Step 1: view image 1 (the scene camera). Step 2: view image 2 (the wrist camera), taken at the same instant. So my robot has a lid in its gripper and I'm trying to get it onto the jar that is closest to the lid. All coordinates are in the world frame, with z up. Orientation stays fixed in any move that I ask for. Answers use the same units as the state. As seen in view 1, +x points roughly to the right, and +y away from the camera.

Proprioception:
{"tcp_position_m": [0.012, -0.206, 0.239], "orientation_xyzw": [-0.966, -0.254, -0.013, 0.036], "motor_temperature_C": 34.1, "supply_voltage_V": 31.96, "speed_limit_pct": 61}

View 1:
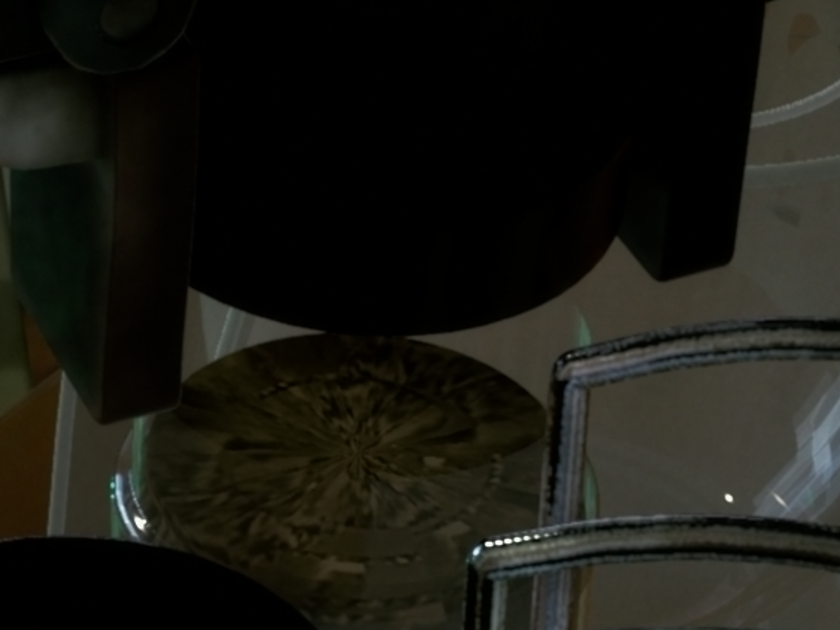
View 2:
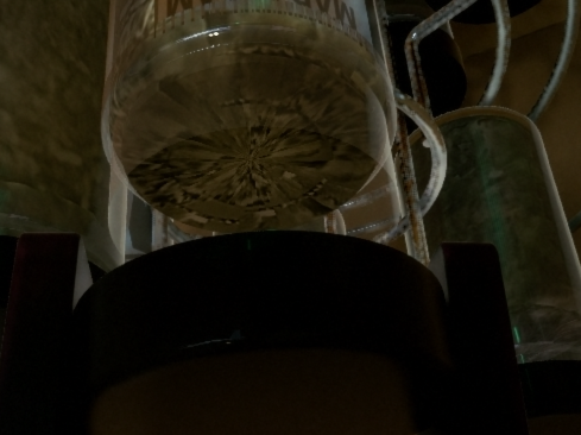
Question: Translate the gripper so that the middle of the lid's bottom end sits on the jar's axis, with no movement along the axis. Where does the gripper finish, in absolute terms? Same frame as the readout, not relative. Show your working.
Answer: Now at [0.012, -0.206, 0.239]
Move by [0.001, -0.002, 0.000]
x: 0.012 + 0.001 = 0.013
y: -0.206 - 0.002 = -0.208
z: 0.239 + 0.000 = 0.239
Final answer: [0.013, -0.208, 0.239]

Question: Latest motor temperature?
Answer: 34.1 C
